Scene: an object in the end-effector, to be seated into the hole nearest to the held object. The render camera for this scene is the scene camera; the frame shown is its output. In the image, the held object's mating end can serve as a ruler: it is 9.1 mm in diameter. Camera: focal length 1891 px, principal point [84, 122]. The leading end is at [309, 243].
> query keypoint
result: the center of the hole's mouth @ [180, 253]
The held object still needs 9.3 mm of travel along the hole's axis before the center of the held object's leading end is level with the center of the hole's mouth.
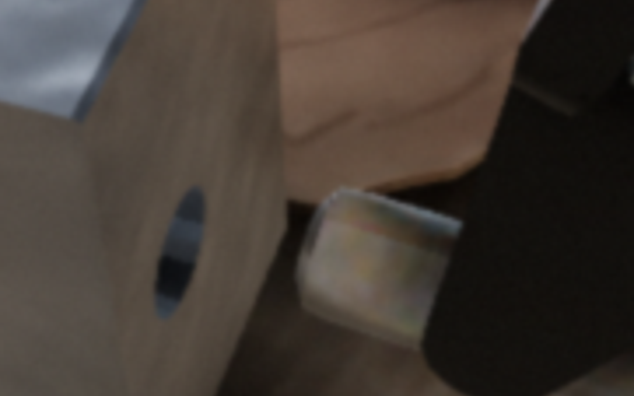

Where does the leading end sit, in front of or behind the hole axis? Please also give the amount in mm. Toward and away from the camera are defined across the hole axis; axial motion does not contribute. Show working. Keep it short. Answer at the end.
Leading end at [309, 243], hole at [180, 253]
Gap along the axis ≈ 9.3 mm
Pushed straight in, it lands at [183, 210]
Its miss has a component of 7.8 px toward the viewer
Scale that way ≈ 3.76 px/mm
Offset = 7.8 / 3.76 = 2.1 mm
Answer: In front, 2.1 mm
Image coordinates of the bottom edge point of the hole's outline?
[162, 320]
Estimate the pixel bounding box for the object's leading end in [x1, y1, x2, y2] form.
[287, 182, 330, 303]
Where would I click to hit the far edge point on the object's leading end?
[318, 246]
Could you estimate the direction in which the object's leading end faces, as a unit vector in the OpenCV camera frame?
[-0.91, -0.29, 0.28]
